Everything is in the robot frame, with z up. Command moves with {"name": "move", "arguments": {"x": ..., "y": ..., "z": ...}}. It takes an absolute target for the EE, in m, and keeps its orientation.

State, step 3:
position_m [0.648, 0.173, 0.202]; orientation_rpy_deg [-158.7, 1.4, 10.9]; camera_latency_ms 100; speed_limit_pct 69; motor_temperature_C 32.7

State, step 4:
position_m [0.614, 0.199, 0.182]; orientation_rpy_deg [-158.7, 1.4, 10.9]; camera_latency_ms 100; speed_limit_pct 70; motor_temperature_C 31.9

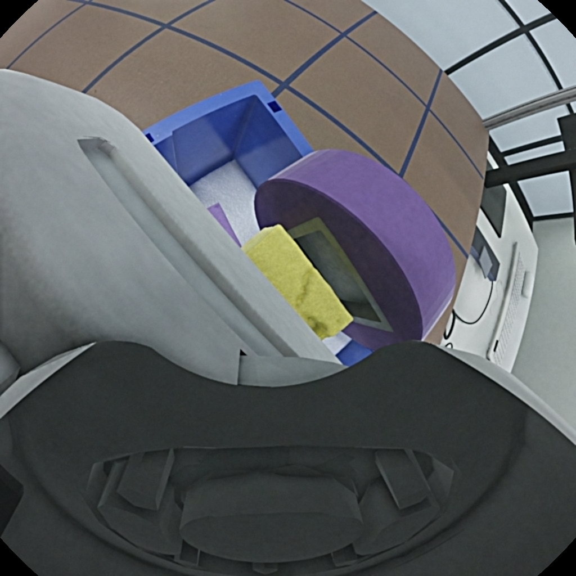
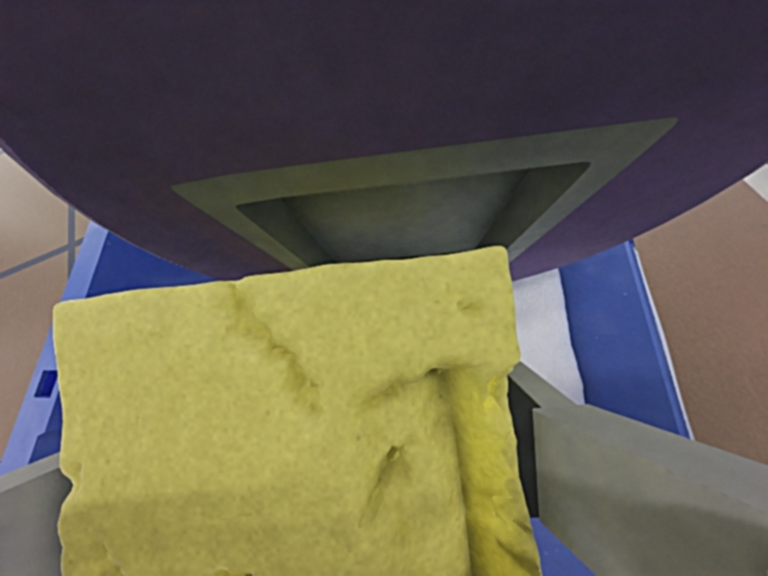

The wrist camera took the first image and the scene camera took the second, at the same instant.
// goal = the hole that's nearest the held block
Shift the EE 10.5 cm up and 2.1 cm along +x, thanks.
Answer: {"name": "move", "arguments": {"x": 0.635, "y": 0.199, "z": 0.287}}
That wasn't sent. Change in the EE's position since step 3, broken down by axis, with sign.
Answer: [-0.034, 0.026, -0.020]
